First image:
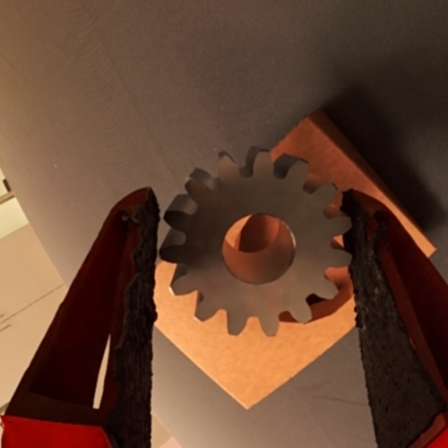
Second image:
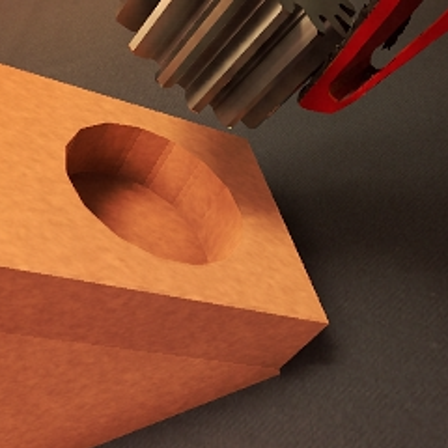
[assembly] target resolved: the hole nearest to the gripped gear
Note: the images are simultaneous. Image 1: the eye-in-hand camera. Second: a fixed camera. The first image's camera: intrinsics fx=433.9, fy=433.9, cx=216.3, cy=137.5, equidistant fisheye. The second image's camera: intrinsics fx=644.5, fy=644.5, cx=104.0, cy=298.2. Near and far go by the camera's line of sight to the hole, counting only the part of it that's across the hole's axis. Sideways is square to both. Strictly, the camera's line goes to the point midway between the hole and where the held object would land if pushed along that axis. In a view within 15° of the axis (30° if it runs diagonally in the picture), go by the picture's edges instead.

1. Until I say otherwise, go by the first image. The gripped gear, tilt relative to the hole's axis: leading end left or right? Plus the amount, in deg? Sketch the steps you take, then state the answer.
Leading end at (250, 225)
20 mm back along its center line: (256, 243)
If it were straight, that would be at (240, 242)
The difference has a component of 16.2 px right
At about 4.46 px/mm, that's 16.2 / 4.46 = 3.6 mm
Its rear end leans asin(3.6 / 20) = 10° that way, so its leading end points left
Final answer: Left, 10°

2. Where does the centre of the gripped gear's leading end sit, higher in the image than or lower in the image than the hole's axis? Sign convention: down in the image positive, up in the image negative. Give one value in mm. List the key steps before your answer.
Leading end at (250, 225), hole at (298, 262)
Gap along the axis ≈ 21.7 mm
Pushed straight in, it lands at (258, 211)
Its miss has a component of 50.3 px up in the image
Scale that way ≈ 3.04 px/mm
Offset = 50.3 / 3.04 = 16.5 mm
Final answer: -16.5
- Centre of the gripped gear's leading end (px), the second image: (195, 52)
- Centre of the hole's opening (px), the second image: (157, 188)
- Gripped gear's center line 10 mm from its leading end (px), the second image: (226, 16)
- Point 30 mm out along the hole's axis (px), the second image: (231, 71)
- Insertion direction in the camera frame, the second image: [-0.40, 0.61, 0.68]
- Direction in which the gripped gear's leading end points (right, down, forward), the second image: [-0.53, 0.48, 0.71]
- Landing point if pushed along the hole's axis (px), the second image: (150, 132)

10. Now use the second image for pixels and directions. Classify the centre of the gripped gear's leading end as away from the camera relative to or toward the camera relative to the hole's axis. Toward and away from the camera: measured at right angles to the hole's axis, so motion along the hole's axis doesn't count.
Away

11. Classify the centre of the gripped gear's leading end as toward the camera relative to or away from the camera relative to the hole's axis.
Away

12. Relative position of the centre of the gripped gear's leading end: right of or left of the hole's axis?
Left

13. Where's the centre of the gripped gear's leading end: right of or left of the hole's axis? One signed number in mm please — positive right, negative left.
-8.1
